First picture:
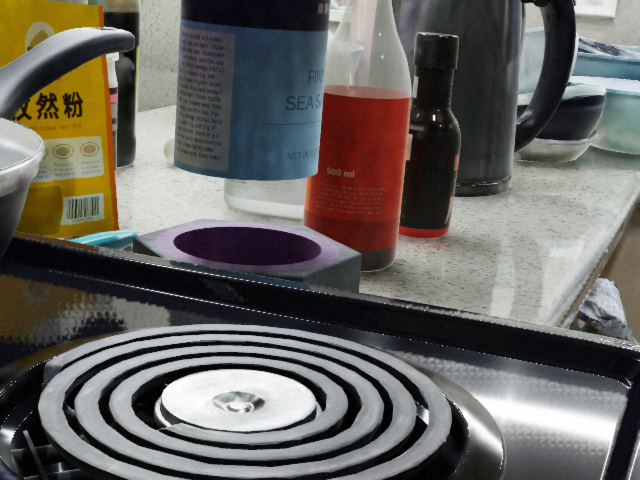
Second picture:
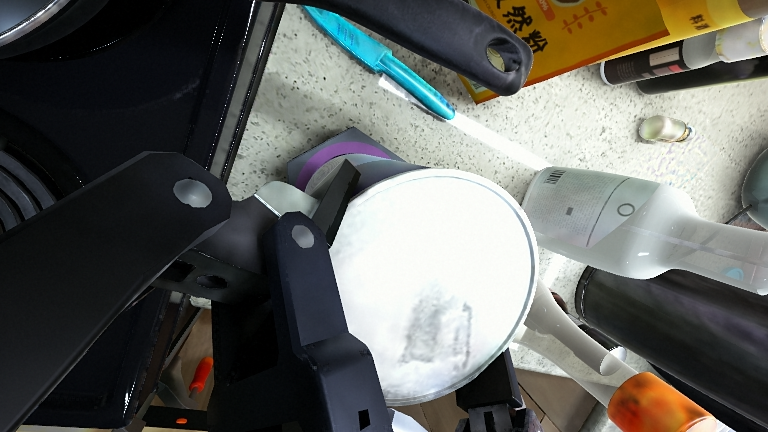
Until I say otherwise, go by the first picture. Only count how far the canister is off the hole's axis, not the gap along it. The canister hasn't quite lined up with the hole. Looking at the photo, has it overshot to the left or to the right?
It has overshot to the left.

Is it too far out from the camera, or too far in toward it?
Too far in toward the camera, 4 mm.
